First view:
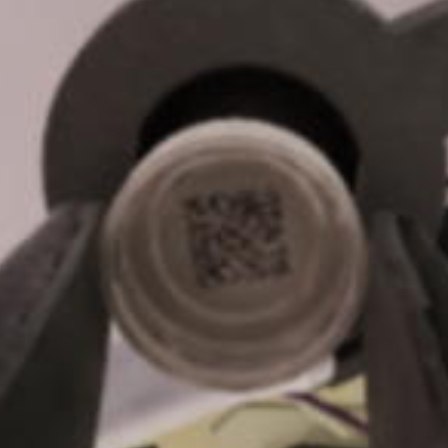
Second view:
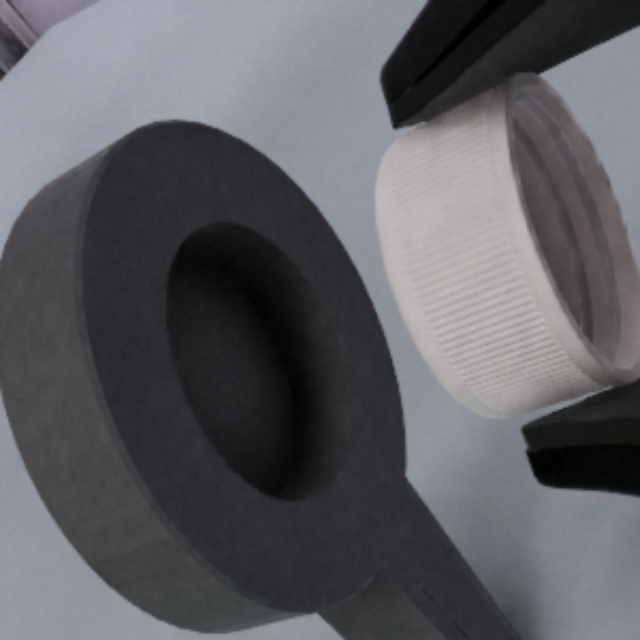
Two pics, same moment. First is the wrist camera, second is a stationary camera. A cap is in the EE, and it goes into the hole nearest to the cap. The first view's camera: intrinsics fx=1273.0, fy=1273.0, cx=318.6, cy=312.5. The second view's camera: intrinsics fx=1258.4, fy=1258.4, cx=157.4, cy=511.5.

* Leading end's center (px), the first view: (237, 235)
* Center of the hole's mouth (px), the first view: (245, 180)
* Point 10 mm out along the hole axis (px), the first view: (243, 202)
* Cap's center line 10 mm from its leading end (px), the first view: (234, 258)
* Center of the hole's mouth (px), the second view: (265, 360)
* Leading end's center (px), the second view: (446, 281)
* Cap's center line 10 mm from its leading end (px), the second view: (542, 242)
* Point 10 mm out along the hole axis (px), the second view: (339, 329)
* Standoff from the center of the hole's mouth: 23.2 mm
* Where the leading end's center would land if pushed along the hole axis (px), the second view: (263, 357)
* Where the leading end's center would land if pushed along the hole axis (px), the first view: (243, 181)

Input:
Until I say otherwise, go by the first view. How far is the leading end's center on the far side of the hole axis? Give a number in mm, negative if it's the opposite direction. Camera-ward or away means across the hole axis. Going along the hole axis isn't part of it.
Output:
0.2

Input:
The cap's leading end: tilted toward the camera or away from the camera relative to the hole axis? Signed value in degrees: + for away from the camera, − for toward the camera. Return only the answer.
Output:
3

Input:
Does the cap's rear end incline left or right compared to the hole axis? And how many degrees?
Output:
0°

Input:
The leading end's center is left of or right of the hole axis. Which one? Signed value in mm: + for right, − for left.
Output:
-0.4
